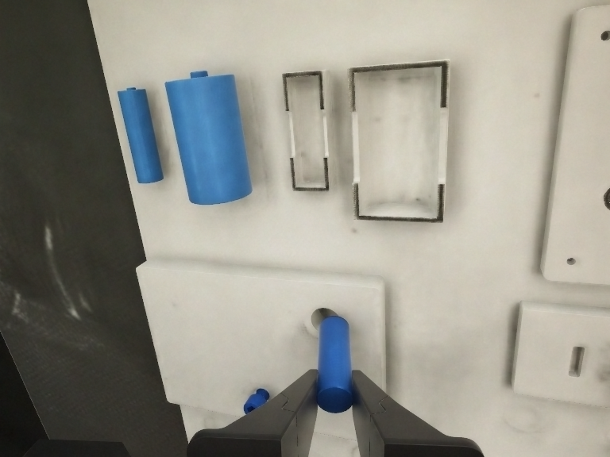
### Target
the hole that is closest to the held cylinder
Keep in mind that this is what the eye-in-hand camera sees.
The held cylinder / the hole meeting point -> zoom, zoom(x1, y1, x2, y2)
zoom(260, 270, 400, 410)
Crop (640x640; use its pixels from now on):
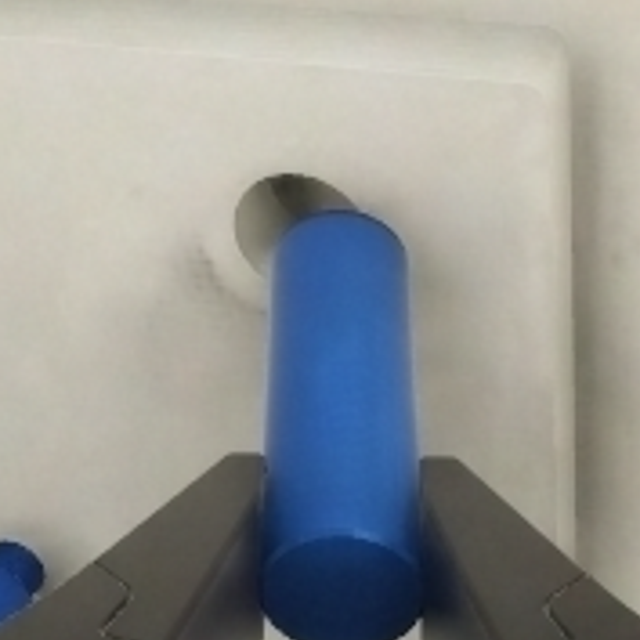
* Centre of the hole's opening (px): [301, 236]
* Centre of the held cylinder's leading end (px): [339, 263]
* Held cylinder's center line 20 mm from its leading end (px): [340, 381]
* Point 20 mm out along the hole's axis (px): [251, 336]
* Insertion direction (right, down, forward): [0.32, -0.36, 0.88]
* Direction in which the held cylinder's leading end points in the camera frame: [0.06, -0.42, 0.90]
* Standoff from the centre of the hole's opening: 4 mm
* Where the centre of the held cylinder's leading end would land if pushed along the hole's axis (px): [348, 242]
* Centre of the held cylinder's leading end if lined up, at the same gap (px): [290, 257]
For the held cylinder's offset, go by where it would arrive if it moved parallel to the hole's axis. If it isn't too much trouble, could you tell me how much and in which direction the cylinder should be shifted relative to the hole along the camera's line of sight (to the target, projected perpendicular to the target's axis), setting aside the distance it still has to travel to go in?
2 mm away from the camera
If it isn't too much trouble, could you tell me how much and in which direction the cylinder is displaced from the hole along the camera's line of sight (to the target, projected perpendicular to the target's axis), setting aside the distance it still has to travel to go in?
2 mm toward the camera
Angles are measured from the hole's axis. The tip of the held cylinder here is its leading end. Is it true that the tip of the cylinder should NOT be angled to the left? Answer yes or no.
yes
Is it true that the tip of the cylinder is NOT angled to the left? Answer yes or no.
no
